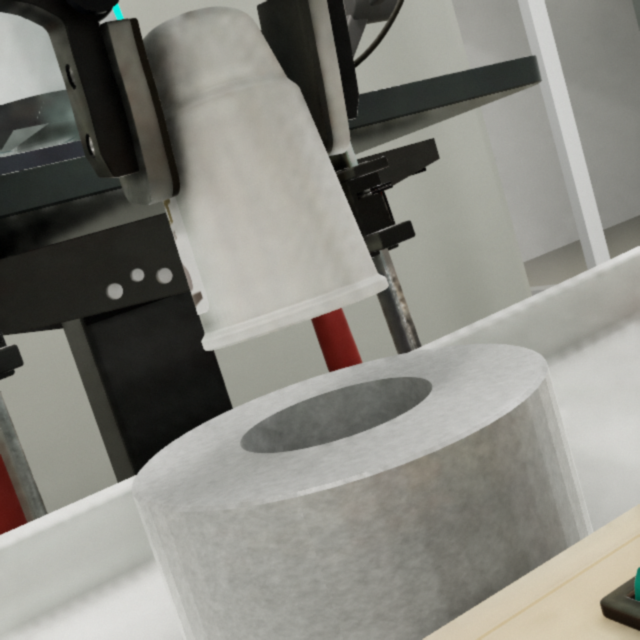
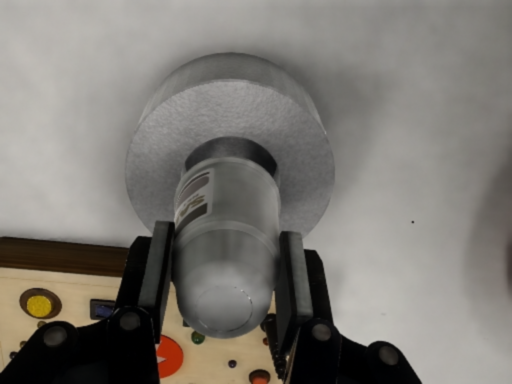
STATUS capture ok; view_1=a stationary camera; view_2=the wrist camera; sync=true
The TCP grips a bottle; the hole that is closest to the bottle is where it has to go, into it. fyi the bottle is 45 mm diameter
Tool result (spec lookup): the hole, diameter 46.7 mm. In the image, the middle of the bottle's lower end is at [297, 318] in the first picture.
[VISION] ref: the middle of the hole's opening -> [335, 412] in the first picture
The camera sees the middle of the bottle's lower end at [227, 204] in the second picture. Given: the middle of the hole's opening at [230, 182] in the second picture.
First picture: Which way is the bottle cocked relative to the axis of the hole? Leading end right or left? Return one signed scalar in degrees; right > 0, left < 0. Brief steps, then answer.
Leading end at [297, 318]
50 mm back along its center line: [225, 112]
If it were straight, that would be at [231, 107]
The difference has a component of 7.4 px left
At about 4.42 px/mm, that's 7.4 / 4.42 = 1.7 mm
Its tail end leans asin(1.7 / 50) = 2° that way, so its leading end points right
Answer: 2
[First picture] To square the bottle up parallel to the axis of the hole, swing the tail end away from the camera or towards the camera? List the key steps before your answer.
If it were straight, the bottle would be seen about 83° from end-on
It's seen about 88° from end-on
Its tail end leans 88 - 83 = 5° away from the camera, so its leading end points towards the camera
Answer: Towards
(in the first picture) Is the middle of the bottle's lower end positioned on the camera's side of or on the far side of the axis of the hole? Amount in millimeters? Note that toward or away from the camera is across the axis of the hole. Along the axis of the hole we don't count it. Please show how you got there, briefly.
The first picture: leading end at [297, 318], hole at [335, 412]
The second picture: leading end at [227, 204], hole at [230, 182]
Let g be the gap along the axis, d the offset away from the first picture's camera, and s the offset to the right in the first picture
s ≈ -2.0 mm
In the first picture it looks 23.2 mm out along the axis: 0.97 g + 0.24 d = 23.2
In the second picture it looks 9.5 mm out along the axis: 0.48 g - 0.76 d + 0.44 s = 9.5
Solving: g = 23.6 mm, d = 1.3 mm
Answer: Far side, 1.3 mm
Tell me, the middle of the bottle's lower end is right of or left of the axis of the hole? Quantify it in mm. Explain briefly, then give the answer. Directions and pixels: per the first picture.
Leading end at [297, 318], hole at [335, 412]
Gap along the axis ≈ 23.6 mm
Pushed straight in, it lands at [327, 413]
Its miss has a component of 8.6 px left
Scale that way ≈ 4.26 px/mm
Offset = 8.6 / 4.26 = 2.0 mm
Answer: Left, 2.0 mm
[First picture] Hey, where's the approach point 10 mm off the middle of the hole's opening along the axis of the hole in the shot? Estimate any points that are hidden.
[323, 372]
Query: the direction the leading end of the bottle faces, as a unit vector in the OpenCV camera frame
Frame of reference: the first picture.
[0.33, 0.94, 0.05]
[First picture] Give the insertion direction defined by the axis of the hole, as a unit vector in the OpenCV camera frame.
[0.29, 0.95, 0.13]
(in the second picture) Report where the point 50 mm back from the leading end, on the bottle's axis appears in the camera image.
[227, 271]
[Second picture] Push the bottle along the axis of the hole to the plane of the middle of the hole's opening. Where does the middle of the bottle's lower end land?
[228, 178]
